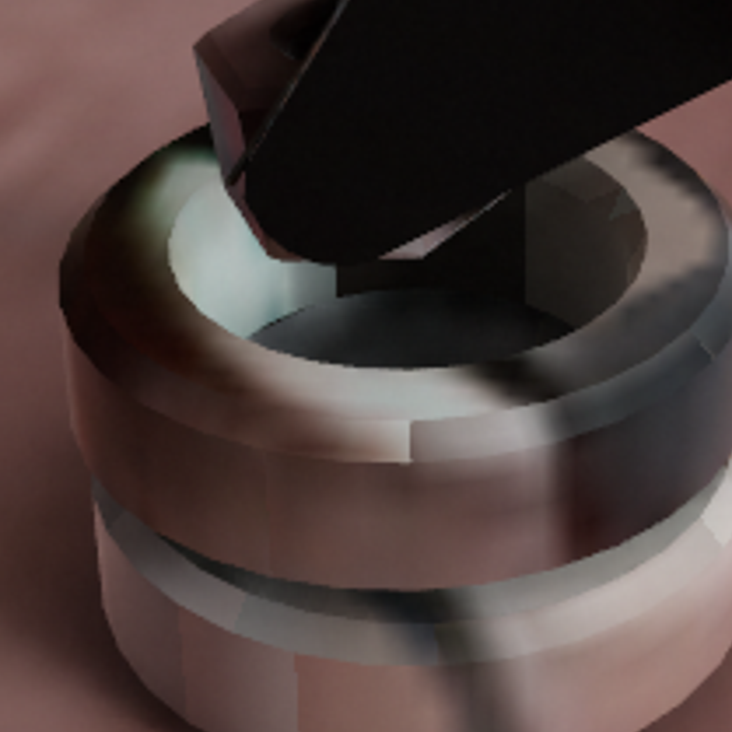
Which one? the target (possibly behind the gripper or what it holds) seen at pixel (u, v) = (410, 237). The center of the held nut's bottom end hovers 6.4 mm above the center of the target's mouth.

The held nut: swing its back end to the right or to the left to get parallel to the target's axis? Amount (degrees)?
right, 8°

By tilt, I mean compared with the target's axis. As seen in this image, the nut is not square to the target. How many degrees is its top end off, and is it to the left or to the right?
8 degrees, to the left

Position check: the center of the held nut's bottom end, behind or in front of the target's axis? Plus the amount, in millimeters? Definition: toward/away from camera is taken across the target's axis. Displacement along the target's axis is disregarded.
in front, 6.1 mm

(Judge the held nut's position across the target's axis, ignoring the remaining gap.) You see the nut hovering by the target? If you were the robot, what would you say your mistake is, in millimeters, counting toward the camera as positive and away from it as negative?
+6.1 mm

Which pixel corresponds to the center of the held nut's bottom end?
(376, 196)

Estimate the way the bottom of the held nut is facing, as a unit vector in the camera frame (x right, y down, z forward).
[0.10, 0.85, 0.52]

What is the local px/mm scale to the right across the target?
18.4

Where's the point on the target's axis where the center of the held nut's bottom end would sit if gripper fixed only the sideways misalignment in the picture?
(407, 136)

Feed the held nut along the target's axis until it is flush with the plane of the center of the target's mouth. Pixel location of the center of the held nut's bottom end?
(379, 299)

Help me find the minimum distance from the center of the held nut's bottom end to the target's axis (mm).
6.3 mm
